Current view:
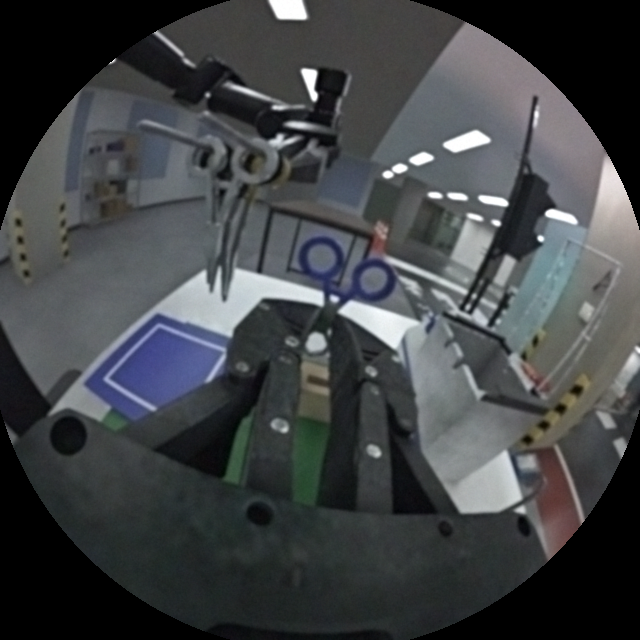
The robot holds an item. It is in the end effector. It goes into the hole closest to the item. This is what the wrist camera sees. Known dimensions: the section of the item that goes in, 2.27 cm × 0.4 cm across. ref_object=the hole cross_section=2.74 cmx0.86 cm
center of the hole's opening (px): (325, 383)
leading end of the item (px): (309, 355)
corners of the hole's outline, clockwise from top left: (308, 374), (343, 383), (342, 391), (306, 382)
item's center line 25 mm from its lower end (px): (321, 327)
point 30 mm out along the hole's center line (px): (337, 353)
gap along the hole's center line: 13.5 mm
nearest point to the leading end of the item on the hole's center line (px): (330, 370)
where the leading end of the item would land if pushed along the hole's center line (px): (305, 368)
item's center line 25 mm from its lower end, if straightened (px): (317, 328)
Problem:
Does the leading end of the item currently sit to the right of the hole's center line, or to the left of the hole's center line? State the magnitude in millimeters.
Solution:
18.1 mm left
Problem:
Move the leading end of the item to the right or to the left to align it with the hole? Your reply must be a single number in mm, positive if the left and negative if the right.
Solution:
-18.1
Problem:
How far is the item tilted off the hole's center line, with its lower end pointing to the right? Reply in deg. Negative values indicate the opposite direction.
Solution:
-5
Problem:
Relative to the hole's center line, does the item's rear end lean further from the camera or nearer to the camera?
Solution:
further
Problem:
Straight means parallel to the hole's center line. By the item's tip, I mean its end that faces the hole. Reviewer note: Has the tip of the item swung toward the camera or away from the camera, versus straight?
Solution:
The tip has swung 4° toward the camera.
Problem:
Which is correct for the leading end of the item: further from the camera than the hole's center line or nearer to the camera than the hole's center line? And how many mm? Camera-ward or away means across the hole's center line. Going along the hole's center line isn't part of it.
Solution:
7.6 mm further
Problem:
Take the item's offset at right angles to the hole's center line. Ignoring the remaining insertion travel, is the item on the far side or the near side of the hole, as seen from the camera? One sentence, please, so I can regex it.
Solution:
It is on the far side.
